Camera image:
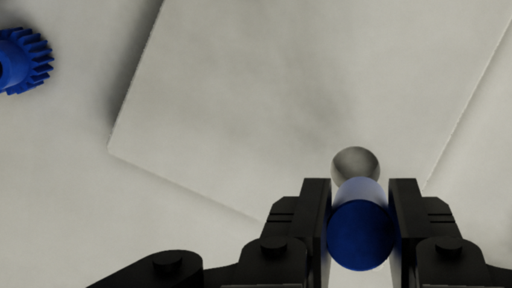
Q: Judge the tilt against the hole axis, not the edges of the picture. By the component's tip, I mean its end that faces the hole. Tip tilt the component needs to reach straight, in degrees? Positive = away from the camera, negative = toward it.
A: -15°

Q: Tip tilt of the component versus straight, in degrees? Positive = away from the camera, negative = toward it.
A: +15°

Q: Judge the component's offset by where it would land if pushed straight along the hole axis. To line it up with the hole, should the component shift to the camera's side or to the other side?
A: the camera's side

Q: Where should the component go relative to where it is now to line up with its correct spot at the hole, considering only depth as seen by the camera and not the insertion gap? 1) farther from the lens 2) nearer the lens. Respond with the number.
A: 2

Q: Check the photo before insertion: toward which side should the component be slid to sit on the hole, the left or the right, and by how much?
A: The left, 2 mm

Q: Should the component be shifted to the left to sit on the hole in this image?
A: Yes
